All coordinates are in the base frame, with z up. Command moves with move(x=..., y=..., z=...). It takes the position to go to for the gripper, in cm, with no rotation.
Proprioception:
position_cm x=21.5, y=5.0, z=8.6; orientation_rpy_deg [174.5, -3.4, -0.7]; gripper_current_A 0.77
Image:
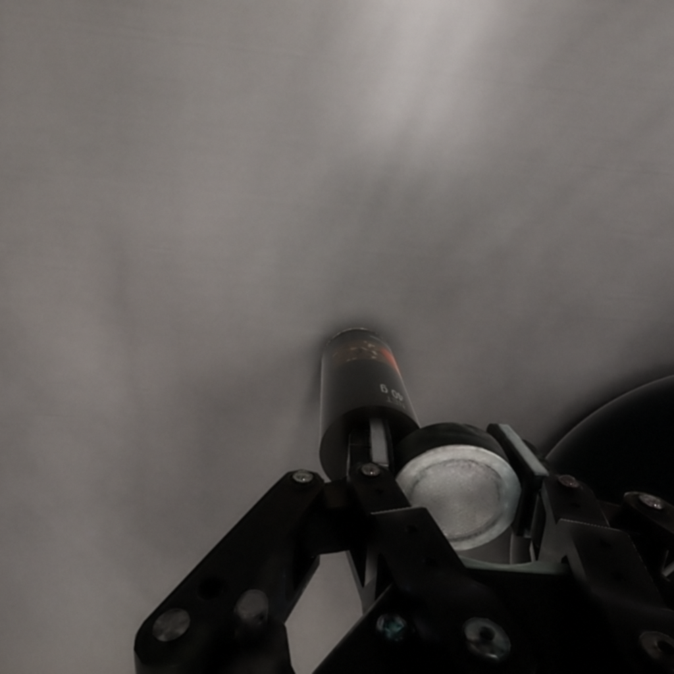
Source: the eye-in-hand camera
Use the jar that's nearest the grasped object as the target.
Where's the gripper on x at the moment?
21.5

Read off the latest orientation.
[174.5, -3.4, -0.7]

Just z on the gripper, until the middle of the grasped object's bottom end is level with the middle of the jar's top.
move(x=21.5, y=5.0, z=6.8)
